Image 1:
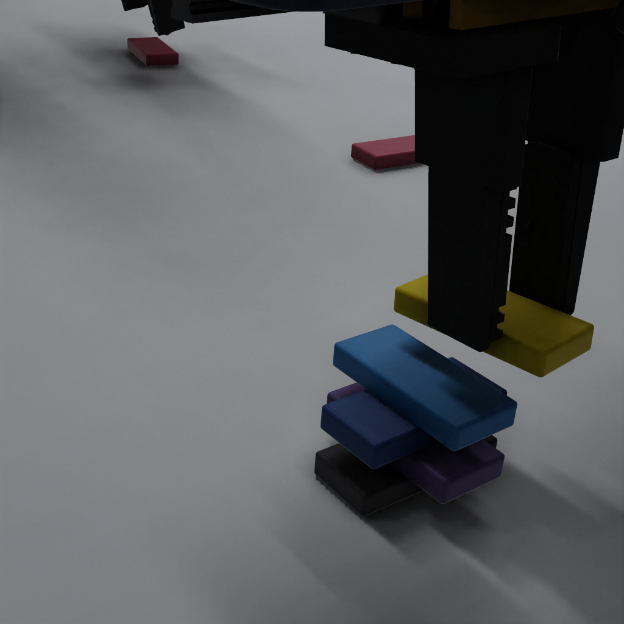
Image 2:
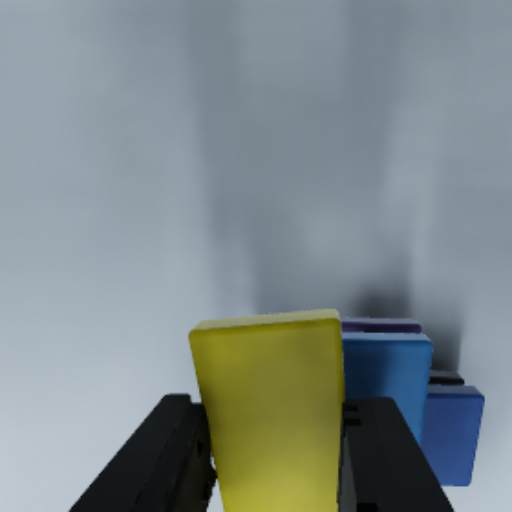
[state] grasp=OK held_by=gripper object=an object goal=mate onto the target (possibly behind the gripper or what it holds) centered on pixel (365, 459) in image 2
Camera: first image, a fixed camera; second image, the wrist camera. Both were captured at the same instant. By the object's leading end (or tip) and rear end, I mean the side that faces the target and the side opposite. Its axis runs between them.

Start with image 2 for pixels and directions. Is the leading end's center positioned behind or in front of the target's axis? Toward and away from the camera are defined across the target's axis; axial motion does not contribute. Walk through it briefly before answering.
Image 2: leading end at [284, 450], target at [365, 459]
Image 1: leading end at [488, 330], target at [422, 370]
Let g be the gap along the axis, d the offset away from image 2's camera, and s the offset to the right in image 2
s ≈ -13.6 mm
In image 2 it looks -3.5 mm out along the axis: 0.46 g + 0.88 d + 0.15 s = -3.5
In image 1 it looks 11.3 mm out along the axis: 0.86 g + 0.33 d - 0.39 s = 11.3
Solving: g = 9.5 mm, d = -6.6 mm
Answer: In front
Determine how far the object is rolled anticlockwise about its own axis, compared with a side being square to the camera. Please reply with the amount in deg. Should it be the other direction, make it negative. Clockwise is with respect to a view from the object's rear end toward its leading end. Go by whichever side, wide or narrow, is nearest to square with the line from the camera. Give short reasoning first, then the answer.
Across its leading end, its midline runs from [222, 455] to [346, 445]
Square to the camera, that would run from [222, 444] to [346, 456]
So it's rolled about 12° anticlockwise
Answer: +12
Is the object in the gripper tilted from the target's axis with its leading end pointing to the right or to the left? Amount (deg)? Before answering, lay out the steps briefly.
Leading end at [284, 450]
10 mm back along its center line: [281, 484]
If it were straight, that would be at [279, 481]
The difference has a component of 1.5 px to the right
At about 7.19 px/mm, that's 1.5 / 7.19 = 0.2 mm
Its rear end leans asin(0.2 / 10) = 1° that way, so its leading end points to the left
Answer: 1° left
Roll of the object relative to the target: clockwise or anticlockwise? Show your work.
Across its leading end, its midline runs from [222, 455] to [346, 445]
Matched to the target, that would run from [222, 449] to [346, 451]
So it's rolled about 6° anticlockwise
Answer: Anticlockwise
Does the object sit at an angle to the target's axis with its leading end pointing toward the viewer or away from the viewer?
Toward
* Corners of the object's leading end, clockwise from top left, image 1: [391, 312], [444, 289], [592, 350], [541, 380]
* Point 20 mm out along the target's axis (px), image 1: [433, 294]
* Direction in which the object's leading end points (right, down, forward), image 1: [-0.02, 0.89, 0.45]
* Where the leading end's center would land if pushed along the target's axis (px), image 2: [288, 426]
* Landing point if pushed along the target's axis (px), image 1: [482, 366]
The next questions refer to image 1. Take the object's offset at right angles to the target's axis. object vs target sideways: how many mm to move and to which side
13.7 mm, left
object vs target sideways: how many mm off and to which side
13.7 mm, right
